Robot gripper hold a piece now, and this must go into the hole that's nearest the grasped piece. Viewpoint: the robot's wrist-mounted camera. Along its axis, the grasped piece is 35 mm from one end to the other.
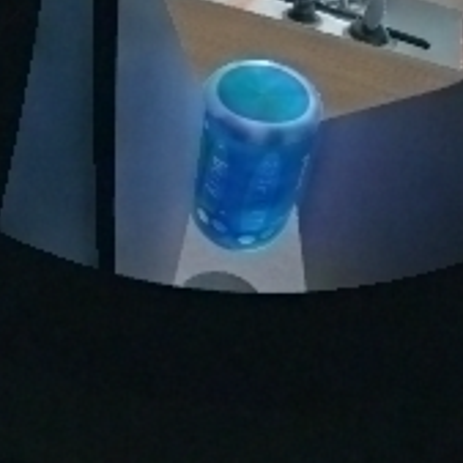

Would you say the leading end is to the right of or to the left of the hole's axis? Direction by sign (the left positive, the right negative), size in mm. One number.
-0.2
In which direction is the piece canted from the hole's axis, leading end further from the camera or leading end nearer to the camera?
Further
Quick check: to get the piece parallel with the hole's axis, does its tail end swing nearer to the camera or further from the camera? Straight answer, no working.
Further
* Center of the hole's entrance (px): (219, 307)
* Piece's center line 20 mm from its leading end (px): (252, 151)
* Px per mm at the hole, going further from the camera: 3.1
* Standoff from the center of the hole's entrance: 34.4 mm
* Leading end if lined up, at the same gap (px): (237, 215)
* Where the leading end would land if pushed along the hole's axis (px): (220, 305)
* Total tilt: 6.7°
